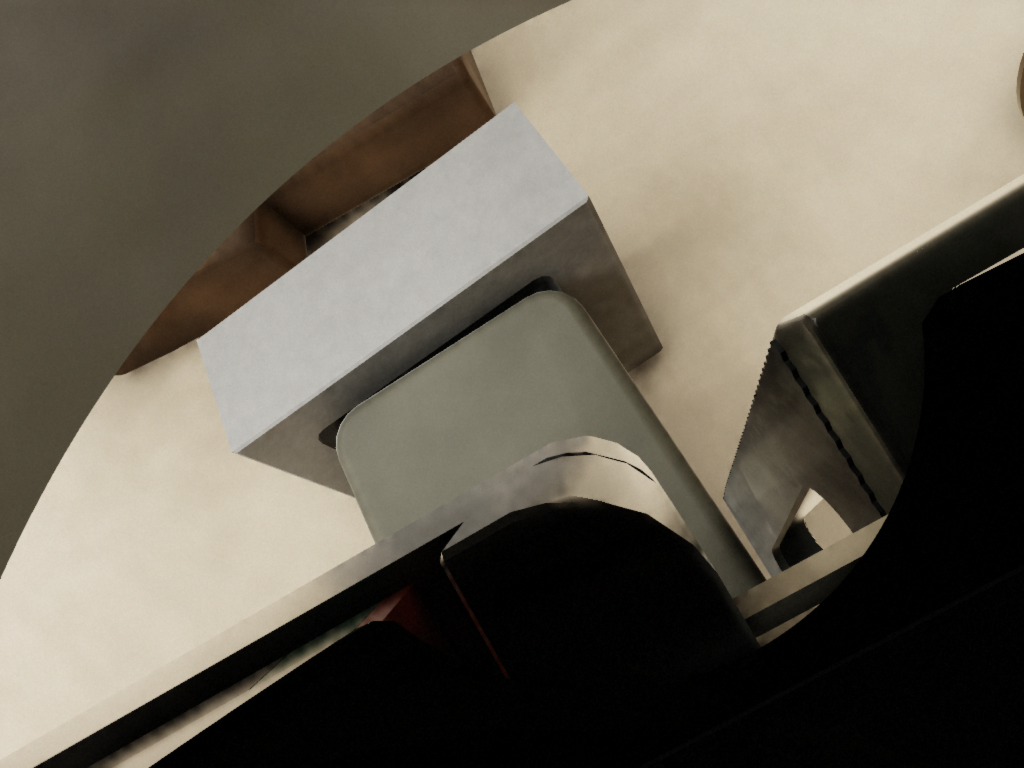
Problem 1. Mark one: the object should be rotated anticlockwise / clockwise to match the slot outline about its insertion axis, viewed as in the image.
anticlockwise
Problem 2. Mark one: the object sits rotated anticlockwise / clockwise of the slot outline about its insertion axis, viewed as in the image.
clockwise
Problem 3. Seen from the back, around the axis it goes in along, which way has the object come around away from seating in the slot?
Clockwise
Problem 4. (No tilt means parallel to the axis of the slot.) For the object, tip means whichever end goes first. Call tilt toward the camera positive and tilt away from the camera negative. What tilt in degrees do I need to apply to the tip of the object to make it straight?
-5.4°
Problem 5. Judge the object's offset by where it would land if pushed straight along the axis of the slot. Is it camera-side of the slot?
Yes.
